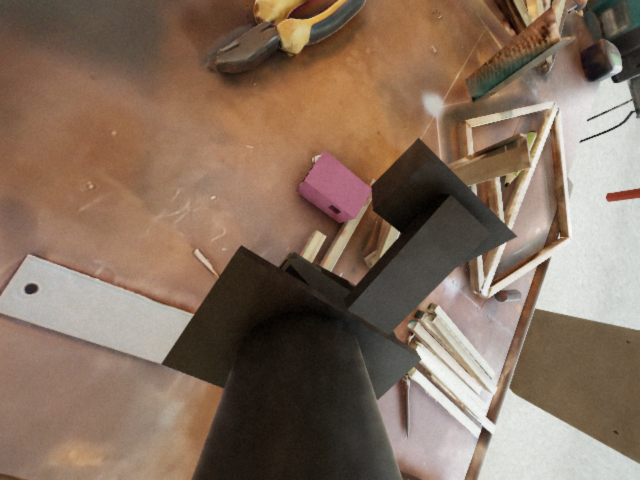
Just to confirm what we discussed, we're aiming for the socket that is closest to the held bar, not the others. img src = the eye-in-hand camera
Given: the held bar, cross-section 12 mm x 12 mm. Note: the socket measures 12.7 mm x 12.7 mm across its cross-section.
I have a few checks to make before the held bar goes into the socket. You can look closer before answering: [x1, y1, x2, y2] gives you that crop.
[270, 170, 370, 270]
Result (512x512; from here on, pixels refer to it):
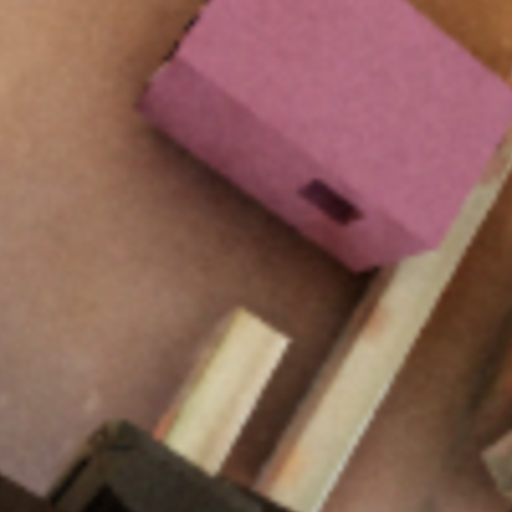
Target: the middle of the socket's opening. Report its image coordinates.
(330, 203)
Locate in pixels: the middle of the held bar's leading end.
(253, 330)
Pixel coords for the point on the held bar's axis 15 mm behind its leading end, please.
(218, 393)
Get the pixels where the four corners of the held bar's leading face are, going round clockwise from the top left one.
(218, 319), (240, 307), (290, 341), (266, 351)
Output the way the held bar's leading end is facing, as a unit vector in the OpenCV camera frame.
[0.46, -0.82, 0.33]
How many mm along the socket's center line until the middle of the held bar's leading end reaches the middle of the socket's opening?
30.3 mm
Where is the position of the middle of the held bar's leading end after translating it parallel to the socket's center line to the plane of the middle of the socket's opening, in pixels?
(328, 206)
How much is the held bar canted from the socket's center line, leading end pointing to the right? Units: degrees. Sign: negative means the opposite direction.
-2
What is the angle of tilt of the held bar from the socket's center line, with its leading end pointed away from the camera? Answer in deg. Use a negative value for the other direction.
8
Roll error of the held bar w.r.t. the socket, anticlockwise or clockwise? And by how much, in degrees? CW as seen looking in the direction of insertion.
Can't tell exactly from this view: probably between 21° clockwise and 18° anticlockwise. A closer look or another angle would help.
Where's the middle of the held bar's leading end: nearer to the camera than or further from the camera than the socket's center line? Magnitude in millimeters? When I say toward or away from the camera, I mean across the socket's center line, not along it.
Can't tell exactly from this view: somewhere between 7.0 mm nearer and 5.0 mm further. I'd look again from closer, or from another side.
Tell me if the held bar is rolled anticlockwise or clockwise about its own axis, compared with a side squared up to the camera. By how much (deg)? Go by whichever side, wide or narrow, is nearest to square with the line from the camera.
Hard to tell from this view: probably between 41° clockwise and 2° clockwise. I'd look again from closer, or from another side.
